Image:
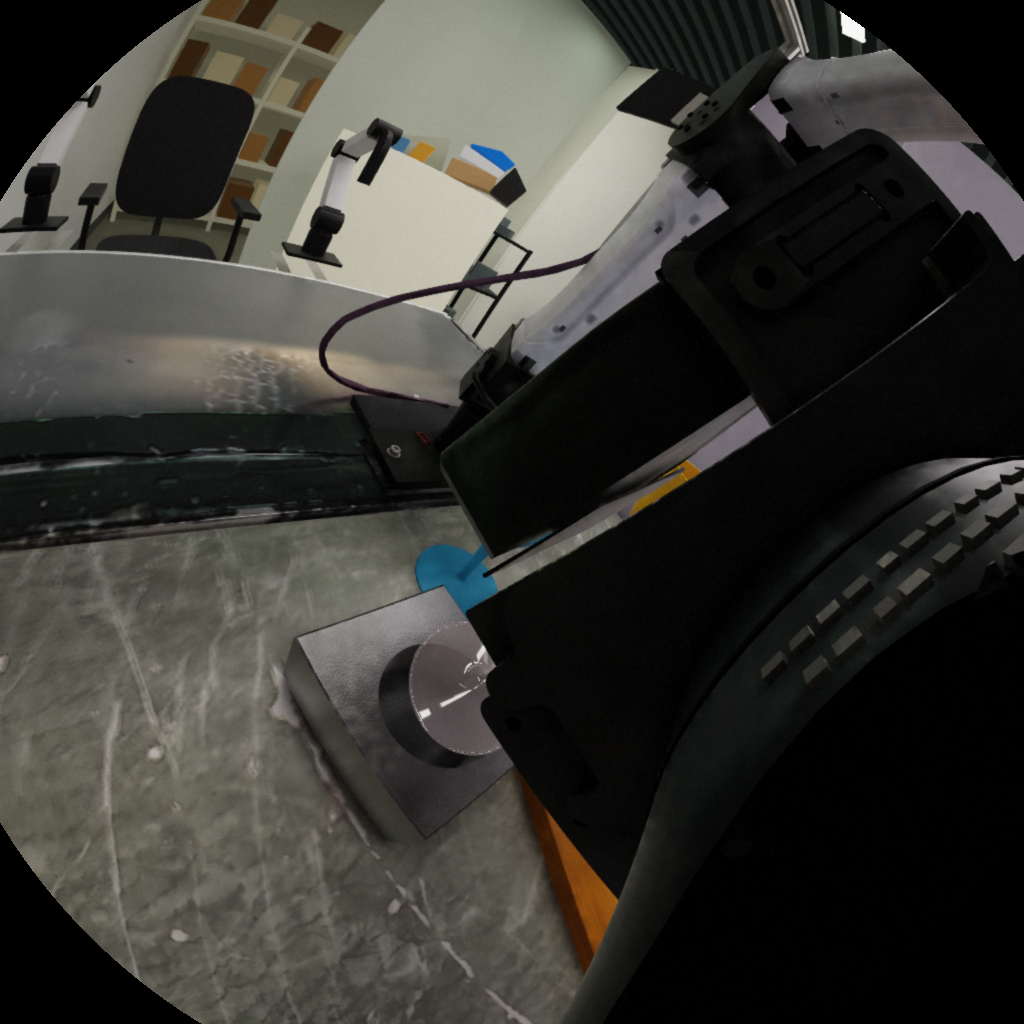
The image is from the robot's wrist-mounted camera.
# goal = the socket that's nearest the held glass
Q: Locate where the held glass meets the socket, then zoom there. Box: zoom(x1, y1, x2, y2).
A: zoom(350, 570, 640, 860)
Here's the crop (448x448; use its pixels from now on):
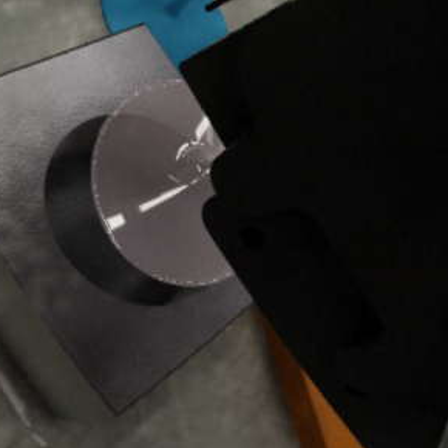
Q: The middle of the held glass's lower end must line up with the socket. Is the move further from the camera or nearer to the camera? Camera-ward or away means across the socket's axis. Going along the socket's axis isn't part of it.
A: nearer
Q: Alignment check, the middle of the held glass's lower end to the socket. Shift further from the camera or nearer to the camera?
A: nearer
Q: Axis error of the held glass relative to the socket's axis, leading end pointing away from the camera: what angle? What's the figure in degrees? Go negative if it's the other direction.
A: 7.2
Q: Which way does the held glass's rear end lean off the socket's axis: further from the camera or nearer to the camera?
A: nearer
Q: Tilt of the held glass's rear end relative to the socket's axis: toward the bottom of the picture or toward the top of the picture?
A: down
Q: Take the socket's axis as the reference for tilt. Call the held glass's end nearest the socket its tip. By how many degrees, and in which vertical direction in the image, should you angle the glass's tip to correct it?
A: 12.7° down
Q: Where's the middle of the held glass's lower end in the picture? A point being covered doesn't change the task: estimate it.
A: (188, 181)
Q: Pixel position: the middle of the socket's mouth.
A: (144, 205)
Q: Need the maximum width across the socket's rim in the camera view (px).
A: 209 px
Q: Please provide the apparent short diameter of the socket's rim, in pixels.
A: 171 px
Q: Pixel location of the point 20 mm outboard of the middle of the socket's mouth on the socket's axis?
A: (172, 184)
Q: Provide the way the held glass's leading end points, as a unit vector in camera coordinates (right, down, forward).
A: [-0.60, 0.45, 0.66]
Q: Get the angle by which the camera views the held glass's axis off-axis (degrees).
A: 32.5°
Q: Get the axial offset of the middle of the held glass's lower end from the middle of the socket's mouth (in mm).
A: 17.1 mm
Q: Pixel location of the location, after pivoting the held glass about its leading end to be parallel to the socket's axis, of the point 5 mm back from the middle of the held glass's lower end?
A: (195, 176)
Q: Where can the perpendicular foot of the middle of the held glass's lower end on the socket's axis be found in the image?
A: (168, 187)
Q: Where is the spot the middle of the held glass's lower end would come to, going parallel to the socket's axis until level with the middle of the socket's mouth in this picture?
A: (164, 199)
